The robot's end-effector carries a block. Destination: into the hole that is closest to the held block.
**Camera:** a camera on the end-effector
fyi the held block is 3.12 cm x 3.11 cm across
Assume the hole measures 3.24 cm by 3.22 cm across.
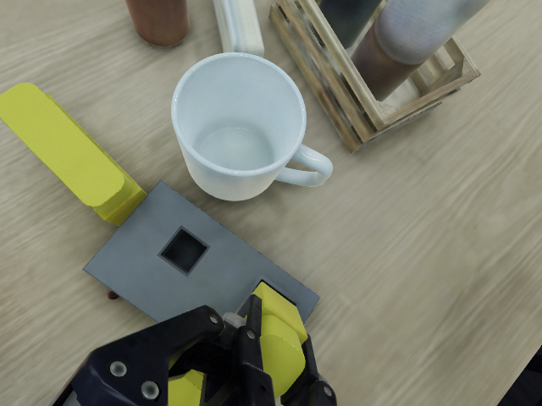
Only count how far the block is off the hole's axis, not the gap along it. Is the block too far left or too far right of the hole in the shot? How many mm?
Left, 3 mm
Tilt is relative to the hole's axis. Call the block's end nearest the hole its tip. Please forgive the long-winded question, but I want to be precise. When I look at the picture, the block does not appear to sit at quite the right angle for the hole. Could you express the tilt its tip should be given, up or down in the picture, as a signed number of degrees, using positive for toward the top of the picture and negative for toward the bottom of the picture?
-15°
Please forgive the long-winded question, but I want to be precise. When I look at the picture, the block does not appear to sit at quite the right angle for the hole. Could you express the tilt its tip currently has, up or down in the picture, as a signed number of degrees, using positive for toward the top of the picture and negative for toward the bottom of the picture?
+15°
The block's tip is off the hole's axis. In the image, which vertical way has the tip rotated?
Up
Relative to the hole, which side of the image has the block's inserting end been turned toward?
Right
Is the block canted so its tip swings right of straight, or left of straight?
Right
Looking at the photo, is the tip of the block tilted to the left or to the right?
To the right.
